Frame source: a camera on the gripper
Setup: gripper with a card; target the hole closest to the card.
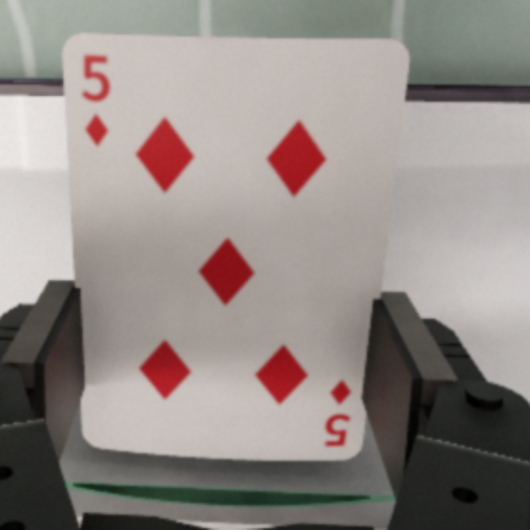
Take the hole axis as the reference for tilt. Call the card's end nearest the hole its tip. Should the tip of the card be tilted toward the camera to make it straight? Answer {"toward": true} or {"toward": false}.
{"toward": true}
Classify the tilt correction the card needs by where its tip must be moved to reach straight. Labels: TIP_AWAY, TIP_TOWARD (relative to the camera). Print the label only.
TIP_TOWARD
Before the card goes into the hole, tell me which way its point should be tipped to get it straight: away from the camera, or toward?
Toward
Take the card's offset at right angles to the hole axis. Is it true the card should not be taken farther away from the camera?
Yes
